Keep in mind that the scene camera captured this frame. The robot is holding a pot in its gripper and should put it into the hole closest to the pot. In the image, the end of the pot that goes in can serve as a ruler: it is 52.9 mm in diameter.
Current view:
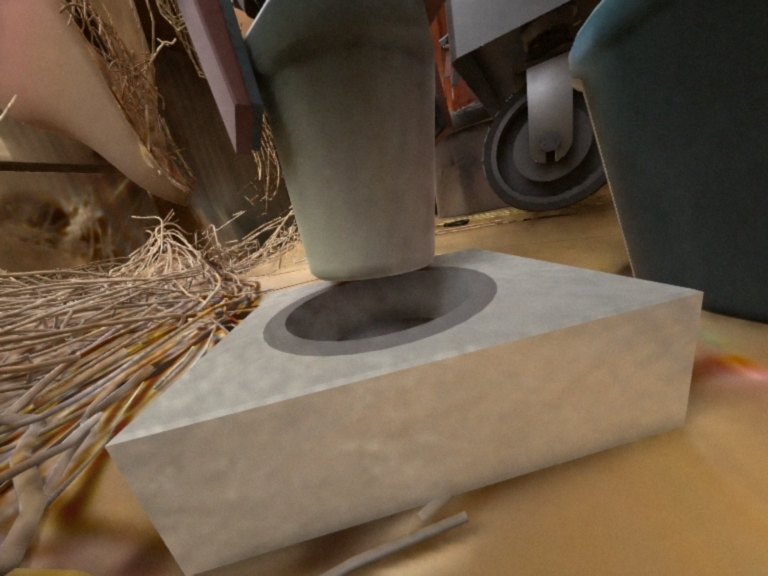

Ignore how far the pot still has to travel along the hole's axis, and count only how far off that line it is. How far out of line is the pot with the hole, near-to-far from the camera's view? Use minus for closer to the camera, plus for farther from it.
+27 mm

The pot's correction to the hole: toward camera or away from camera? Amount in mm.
Toward camera, 27 mm.

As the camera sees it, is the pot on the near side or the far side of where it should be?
the far side

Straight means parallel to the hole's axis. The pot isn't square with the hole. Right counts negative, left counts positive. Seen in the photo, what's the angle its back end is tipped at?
-4°

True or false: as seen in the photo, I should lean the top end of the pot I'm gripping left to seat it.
True

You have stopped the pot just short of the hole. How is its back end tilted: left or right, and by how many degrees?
Right, 4°

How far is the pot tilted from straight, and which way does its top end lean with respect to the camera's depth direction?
3 degrees, top end away from the camera

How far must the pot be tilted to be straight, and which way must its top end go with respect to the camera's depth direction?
3 degrees, top end toward the camera

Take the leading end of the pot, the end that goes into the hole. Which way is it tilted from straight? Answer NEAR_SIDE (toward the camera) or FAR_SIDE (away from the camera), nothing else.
NEAR_SIDE
